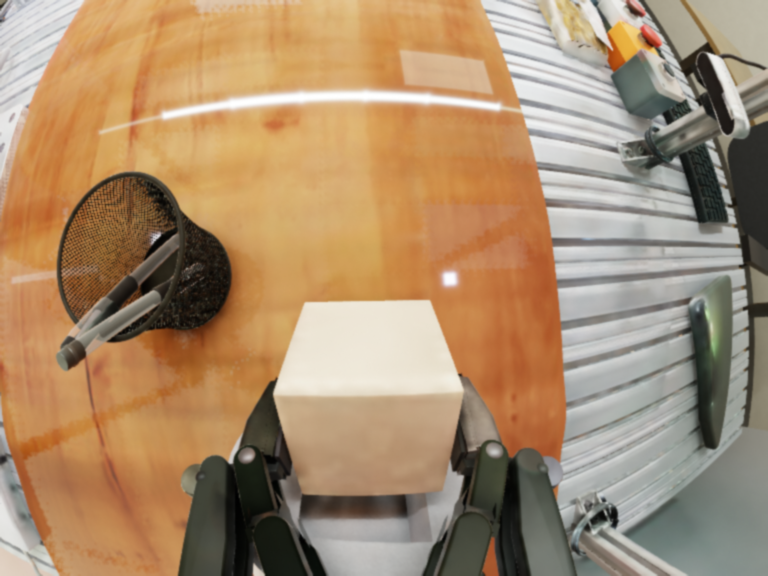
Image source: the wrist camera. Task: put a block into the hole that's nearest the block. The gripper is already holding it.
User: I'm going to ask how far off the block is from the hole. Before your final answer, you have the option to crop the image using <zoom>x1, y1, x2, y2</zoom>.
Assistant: <zoom>200, 206, 570, 576</zoom>
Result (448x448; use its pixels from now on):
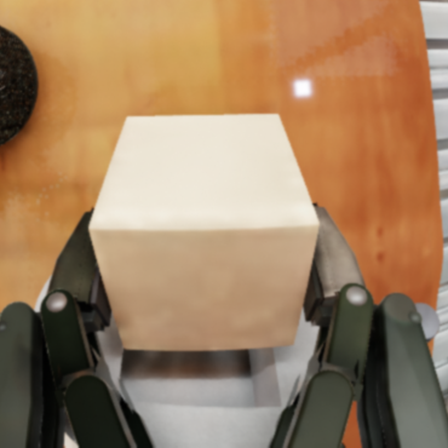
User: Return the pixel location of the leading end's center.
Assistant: (207, 283)
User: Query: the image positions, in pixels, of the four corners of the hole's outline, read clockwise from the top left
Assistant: (133, 264), (261, 278), (281, 406), (117, 399)
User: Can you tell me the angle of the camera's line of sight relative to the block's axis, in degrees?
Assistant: 40°
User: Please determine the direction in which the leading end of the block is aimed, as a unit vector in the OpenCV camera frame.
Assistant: [0.00, 0.91, 0.41]
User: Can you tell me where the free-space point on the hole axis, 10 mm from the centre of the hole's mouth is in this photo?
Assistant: (204, 321)
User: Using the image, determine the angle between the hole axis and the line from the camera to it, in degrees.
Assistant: 32°
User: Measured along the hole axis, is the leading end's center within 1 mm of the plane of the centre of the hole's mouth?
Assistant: no
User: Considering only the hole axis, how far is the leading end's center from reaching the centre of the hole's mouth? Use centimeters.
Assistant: 1.85 cm
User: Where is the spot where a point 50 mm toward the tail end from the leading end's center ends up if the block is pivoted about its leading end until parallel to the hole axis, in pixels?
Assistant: (238, 189)
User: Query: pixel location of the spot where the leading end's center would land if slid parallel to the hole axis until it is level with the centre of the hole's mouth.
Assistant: (198, 308)
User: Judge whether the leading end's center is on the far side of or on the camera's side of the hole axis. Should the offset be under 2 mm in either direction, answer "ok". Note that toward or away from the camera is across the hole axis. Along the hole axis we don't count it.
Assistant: far side
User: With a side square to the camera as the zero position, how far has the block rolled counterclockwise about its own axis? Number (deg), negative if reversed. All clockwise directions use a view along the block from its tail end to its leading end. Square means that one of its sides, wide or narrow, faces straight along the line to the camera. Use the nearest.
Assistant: 0
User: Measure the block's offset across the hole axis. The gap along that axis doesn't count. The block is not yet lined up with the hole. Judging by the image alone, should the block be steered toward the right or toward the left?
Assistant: Toward the right
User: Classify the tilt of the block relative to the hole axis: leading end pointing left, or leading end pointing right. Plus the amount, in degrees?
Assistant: right, 13°
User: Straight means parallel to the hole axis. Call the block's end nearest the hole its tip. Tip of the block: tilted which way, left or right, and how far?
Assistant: 13° to the right
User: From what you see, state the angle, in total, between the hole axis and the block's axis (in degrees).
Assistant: 13°
